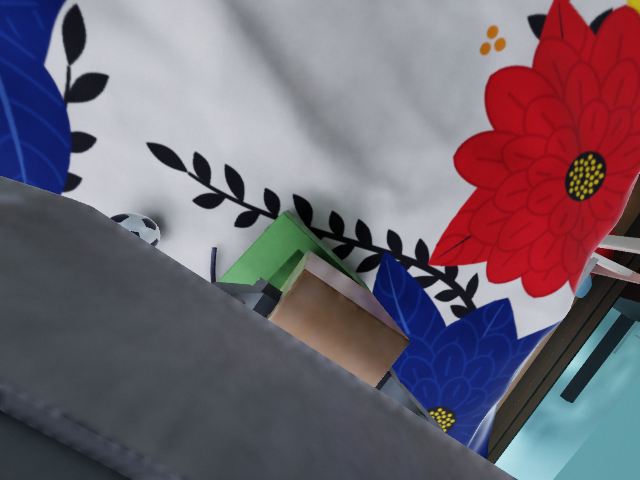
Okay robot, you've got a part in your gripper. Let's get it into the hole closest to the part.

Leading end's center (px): (318,303)
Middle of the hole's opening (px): (300,304)
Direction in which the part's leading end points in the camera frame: [-0.03, -0.10, 1.00]
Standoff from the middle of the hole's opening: 7 mm
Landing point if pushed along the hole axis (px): (317,299)
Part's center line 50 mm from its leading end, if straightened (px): (322,356)
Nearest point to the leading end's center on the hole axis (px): (299,308)
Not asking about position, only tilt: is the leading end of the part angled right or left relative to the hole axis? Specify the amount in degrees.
Right, 1°
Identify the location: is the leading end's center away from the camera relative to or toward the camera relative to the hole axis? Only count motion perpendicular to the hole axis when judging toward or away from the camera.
Toward
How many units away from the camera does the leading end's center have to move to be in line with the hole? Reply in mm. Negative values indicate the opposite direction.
4
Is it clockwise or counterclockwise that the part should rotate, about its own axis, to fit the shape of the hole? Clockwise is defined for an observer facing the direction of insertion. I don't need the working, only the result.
Clockwise
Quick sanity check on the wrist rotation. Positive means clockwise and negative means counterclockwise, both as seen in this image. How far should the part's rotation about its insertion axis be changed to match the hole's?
9°
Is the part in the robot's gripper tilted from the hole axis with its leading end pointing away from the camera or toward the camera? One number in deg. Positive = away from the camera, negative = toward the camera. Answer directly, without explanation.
5
